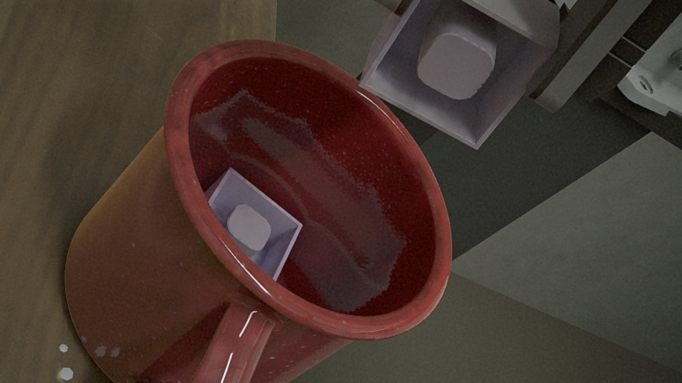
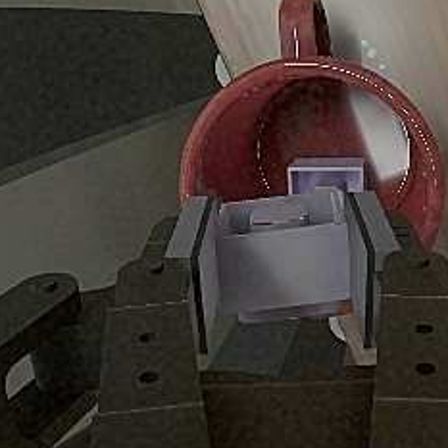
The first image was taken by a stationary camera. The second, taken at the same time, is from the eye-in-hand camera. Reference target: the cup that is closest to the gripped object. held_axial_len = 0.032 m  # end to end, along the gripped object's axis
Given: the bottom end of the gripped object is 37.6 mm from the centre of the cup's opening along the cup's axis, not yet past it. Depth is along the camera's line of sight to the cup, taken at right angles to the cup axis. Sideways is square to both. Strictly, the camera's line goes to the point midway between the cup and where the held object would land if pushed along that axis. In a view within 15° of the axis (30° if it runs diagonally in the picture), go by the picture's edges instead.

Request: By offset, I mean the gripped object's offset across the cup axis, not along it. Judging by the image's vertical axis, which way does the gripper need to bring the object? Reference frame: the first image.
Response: Up
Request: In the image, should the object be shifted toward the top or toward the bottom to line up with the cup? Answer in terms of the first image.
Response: Toward the top
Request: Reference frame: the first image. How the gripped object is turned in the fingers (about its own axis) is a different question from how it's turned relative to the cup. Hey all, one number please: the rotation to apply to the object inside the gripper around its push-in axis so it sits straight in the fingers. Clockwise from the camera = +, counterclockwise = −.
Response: 6°
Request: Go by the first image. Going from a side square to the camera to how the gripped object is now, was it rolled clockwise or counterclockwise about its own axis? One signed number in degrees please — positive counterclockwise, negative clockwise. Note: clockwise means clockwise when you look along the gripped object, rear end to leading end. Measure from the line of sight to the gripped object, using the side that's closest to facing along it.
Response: 13
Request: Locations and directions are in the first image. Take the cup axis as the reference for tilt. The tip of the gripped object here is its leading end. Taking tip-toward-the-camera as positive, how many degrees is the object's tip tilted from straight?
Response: -3 degrees
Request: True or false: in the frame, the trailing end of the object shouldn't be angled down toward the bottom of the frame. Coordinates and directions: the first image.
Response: False
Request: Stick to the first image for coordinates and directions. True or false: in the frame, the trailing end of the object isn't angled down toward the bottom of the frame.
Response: True
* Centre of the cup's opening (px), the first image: [326, 174]
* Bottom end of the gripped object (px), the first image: [423, 95]
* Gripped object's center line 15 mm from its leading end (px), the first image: [456, 49]
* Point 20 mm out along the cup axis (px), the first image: [373, 133]
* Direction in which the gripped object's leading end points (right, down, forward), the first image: [-0.44, 0.62, 0.65]
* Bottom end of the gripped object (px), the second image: [282, 229]
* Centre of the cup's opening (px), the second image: [307, 194]
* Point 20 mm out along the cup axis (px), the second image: [297, 210]
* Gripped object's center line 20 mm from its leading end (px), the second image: [283, 253]
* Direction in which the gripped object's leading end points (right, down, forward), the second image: [-0.04, -0.25, 0.97]
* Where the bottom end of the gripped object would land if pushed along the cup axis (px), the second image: [304, 195]
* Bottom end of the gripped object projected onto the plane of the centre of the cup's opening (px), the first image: [329, 176]
